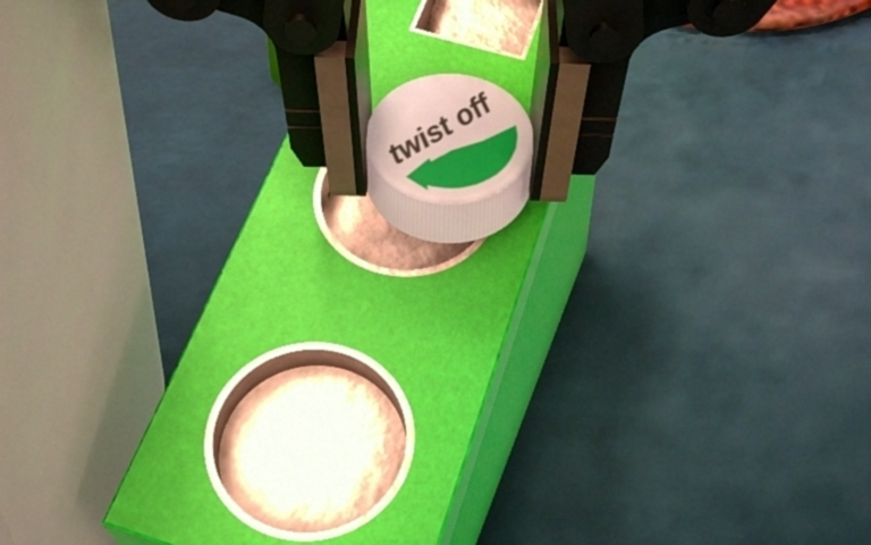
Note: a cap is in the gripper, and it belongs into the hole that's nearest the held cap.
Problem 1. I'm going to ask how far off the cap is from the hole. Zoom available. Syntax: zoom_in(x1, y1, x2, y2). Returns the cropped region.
zoom_in(280, 0, 710, 430)
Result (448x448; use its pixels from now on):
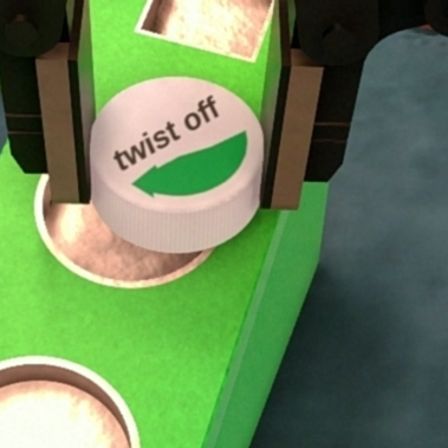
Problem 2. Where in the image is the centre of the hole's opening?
(131, 202)
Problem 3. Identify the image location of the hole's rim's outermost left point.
(42, 201)
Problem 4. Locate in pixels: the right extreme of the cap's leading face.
(262, 183)
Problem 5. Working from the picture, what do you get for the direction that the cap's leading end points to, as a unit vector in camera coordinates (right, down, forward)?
[-0.01, 0.54, 0.84]
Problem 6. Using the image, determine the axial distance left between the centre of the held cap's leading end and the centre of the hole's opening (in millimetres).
5 mm
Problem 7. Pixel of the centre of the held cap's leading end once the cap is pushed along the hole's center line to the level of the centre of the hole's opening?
(175, 196)
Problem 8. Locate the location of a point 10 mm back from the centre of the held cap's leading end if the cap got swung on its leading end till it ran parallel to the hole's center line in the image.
(177, 151)
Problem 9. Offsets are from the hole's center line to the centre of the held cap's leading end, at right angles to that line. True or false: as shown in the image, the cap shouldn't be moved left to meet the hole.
False
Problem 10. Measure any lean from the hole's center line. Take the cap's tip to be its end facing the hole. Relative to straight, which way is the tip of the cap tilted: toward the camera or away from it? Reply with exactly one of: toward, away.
toward
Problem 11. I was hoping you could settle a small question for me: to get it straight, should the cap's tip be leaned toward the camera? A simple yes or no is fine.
No
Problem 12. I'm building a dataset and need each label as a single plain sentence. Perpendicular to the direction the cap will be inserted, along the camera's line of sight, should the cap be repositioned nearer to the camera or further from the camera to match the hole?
It should be repositioned nearer to the camera.
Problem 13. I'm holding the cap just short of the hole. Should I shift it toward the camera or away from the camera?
I should shift it toward the camera.
